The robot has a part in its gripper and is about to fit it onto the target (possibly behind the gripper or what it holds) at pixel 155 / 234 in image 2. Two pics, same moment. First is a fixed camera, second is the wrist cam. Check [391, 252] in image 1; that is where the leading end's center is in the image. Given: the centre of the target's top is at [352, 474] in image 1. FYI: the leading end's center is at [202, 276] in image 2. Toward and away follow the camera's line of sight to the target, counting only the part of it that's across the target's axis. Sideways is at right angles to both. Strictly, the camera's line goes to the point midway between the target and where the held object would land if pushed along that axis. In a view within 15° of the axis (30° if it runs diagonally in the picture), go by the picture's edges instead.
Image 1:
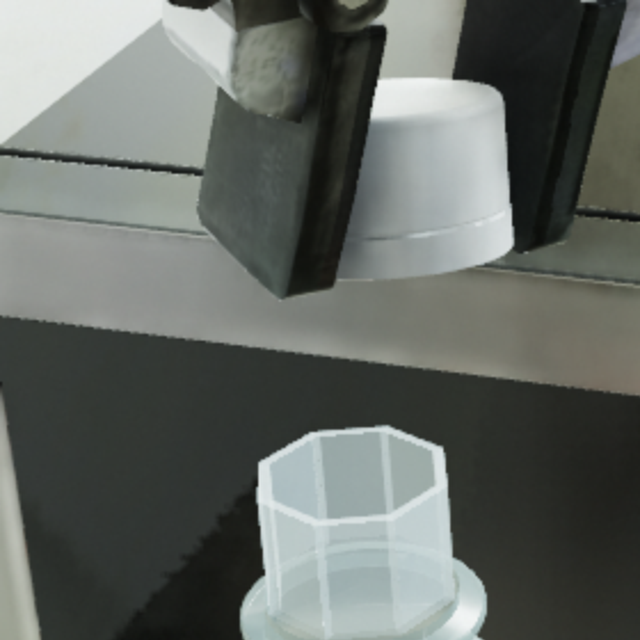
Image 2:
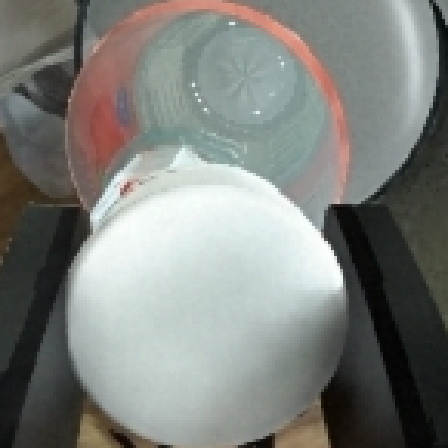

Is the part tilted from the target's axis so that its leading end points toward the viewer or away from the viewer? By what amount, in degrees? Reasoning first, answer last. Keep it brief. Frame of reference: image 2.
Leading end at [202, 276]
20 mm back along its center line: [204, 330]
If it were straight, that would be at [178, 359]
The difference has a component of 34.3 px toward the viewer
At about 8.06 px/mm, that's 34.3 / 8.06 = 4.3 mm
Its rear end leans asin(4.3 / 20) = 12° that way, so its leading end points away from the viewer
Answer: Away, 12 degrees
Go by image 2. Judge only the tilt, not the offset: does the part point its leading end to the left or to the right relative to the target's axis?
Left
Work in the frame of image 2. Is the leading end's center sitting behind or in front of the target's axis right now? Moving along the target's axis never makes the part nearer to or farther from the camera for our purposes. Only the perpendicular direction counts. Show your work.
Image 2: leading end at [202, 276], target at [155, 234]
Image 1: leading end at [391, 252], target at [352, 474]
Let g be the gap along the axis, d the offset away from image 2's camera, and s the offset to the right in image 2
s ≈ 9.3 mm
In image 2 it looks 2.1 mm out along the axis: 0.42 g + 0.9 d - 0.1 s = 2.1
In image 1 it looks 27.7 mm out along the axis: 0.87 g - 0.49 d + 0.1 s = 27.7
Solving: g = 25.9 mm, d = -8.7 mm
Answer: In front
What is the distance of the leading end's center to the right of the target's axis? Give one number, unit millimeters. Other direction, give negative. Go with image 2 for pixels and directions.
9.3
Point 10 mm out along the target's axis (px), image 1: [346, 405]
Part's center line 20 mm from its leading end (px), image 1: [381, 97]
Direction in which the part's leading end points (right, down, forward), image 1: [0.05, 0.97, 0.25]
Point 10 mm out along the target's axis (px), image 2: [143, 255]
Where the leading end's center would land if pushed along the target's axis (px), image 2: [220, 213]
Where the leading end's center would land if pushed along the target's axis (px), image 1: [404, 429]
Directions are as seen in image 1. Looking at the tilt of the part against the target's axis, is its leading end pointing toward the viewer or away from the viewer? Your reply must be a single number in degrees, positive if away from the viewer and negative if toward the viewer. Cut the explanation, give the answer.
-13
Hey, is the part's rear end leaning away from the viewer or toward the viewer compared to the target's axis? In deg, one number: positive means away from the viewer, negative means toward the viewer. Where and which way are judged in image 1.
13
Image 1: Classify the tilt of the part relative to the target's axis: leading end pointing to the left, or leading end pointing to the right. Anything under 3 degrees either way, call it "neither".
neither
